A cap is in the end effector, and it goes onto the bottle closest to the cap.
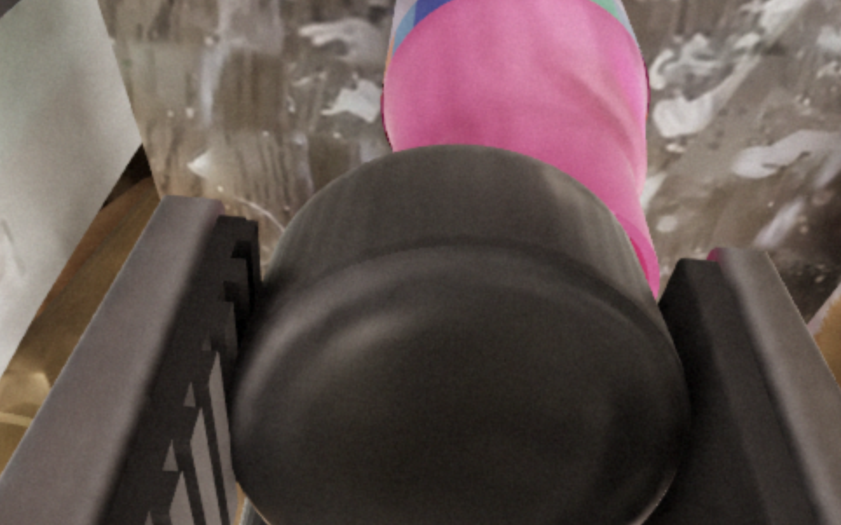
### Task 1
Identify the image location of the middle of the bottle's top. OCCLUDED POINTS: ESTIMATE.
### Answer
(532, 292)

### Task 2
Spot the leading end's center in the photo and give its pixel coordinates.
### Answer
(453, 315)

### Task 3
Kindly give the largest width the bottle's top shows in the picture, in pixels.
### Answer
254

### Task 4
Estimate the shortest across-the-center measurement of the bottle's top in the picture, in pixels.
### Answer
176

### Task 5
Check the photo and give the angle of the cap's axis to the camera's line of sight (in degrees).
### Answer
36

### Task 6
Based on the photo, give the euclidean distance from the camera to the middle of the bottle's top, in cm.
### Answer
8.5 cm

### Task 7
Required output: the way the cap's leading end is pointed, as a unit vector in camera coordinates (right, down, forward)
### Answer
[-0.01, -0.46, 0.89]

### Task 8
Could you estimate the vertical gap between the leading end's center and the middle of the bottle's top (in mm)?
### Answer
10.6

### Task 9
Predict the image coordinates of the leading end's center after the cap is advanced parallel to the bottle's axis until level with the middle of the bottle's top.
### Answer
(454, 240)

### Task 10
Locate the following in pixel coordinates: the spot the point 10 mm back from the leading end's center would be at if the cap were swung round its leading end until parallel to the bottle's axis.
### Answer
(452, 404)

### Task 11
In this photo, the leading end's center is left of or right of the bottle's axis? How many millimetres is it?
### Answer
8.2 mm left

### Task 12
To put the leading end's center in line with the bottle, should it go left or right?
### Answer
right

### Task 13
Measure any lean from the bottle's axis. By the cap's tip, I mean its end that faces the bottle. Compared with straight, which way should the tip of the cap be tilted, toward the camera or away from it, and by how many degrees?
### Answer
Toward the camera, 12°

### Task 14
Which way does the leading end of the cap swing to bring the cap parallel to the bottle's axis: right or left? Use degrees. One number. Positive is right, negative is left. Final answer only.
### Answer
+2

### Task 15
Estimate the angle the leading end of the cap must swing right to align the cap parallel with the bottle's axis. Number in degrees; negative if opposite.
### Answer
+2

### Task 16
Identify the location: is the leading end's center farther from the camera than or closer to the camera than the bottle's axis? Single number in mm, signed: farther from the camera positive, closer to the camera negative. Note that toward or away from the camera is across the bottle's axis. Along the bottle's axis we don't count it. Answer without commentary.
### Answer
-8.3

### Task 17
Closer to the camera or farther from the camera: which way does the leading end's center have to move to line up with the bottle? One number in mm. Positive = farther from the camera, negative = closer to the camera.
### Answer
+8.3
